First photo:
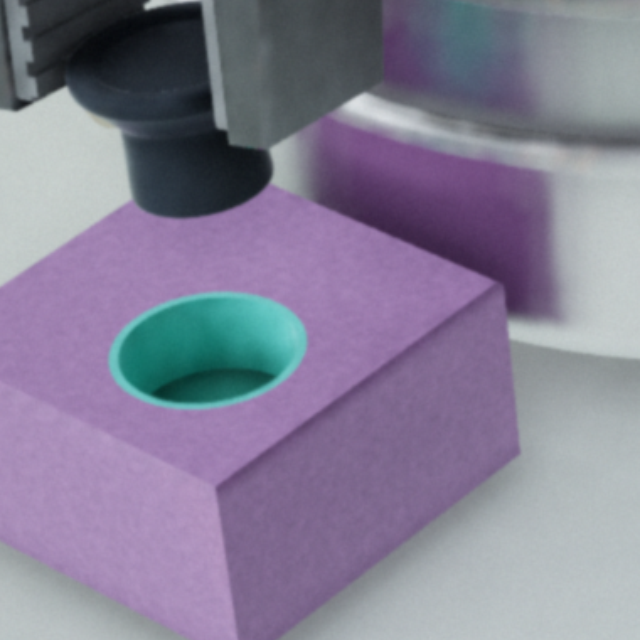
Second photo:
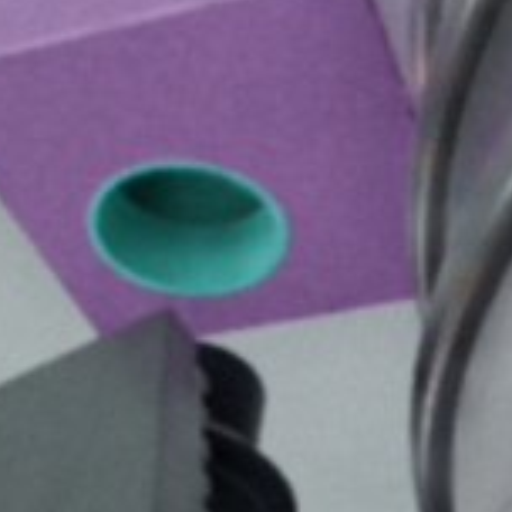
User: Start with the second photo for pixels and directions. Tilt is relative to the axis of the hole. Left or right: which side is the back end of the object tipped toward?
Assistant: Left

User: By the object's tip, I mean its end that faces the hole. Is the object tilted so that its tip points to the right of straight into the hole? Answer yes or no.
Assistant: yes

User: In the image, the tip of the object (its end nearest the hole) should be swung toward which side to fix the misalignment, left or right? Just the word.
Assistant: left

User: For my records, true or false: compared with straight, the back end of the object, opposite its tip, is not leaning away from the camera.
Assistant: True

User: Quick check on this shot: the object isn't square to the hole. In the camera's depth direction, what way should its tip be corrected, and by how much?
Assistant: Toward the camera, 6°

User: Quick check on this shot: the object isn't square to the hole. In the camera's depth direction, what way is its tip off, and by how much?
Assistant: Away from the camera, 6°

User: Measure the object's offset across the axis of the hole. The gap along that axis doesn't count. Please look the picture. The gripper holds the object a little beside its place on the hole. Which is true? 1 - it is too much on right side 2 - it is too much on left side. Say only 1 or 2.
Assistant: 1

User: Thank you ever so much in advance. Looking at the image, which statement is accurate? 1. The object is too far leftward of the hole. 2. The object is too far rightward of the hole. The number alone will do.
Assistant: 2

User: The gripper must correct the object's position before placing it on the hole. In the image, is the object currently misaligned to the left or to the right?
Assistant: To the right
